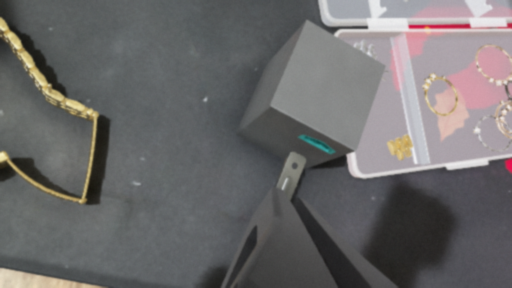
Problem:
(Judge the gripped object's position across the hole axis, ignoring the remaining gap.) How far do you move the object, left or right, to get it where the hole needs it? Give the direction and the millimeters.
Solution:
4.8 mm right
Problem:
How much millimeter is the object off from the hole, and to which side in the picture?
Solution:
4.8 mm to the left
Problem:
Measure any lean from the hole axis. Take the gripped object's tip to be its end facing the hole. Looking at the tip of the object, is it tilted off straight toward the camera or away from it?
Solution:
Toward
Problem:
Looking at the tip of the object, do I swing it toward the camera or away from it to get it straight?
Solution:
Away
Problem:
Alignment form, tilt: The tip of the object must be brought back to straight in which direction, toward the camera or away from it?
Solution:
The tip must be brought back 8° away from the camera.
